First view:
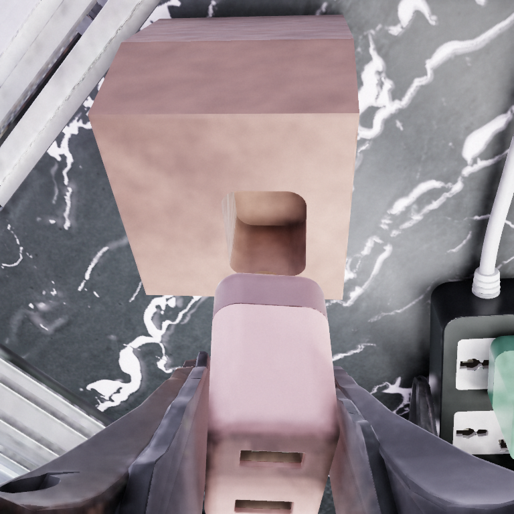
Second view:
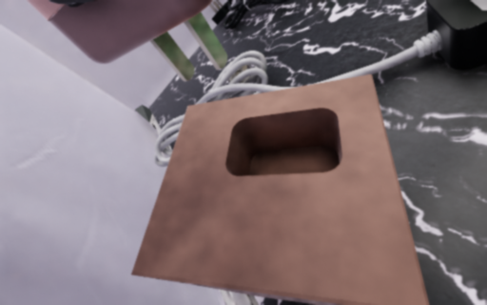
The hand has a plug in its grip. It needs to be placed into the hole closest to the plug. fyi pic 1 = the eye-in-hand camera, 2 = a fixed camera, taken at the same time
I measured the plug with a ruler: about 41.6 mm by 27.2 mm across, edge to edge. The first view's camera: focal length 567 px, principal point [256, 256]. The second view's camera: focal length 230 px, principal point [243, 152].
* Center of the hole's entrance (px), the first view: [265, 237]
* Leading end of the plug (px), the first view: [263, 289]
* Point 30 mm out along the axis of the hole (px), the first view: [259, 305]
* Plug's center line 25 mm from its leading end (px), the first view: [264, 353]
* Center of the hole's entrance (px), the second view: [279, 141]
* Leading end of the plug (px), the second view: [206, 71]
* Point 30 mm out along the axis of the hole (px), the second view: [257, 80]
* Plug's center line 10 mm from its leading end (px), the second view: [184, 40]
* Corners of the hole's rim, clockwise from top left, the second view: [233, 119], [336, 105], [344, 171], [223, 176]
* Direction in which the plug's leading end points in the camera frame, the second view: [0.49, 0.58, 0.66]
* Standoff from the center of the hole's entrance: 35 mm
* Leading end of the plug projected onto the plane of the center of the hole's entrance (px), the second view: [245, 139]
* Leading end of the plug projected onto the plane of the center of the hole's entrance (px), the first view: [270, 207]
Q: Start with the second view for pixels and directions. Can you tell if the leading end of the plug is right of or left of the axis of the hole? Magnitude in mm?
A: 12 mm left
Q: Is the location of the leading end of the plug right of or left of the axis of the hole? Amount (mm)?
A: 12 mm left
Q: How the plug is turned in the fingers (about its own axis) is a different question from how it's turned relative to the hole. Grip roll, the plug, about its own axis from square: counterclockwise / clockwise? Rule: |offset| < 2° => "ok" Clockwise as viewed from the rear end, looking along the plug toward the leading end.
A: Clockwise
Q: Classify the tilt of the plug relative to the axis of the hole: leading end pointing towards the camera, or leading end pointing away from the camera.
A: Towards
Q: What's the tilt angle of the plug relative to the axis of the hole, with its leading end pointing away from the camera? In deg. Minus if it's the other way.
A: -9
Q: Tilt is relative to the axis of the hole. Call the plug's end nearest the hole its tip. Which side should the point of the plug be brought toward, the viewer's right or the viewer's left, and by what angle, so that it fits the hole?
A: The viewer's left, 7°
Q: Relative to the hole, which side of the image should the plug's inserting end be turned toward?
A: Left
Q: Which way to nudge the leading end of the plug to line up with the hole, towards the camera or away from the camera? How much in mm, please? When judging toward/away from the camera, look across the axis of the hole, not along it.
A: 8 mm towards
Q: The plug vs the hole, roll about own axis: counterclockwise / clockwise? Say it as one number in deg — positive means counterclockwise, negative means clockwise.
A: -7
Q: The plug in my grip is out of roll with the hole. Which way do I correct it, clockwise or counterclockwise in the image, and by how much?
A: Counterclockwise, by 7°.
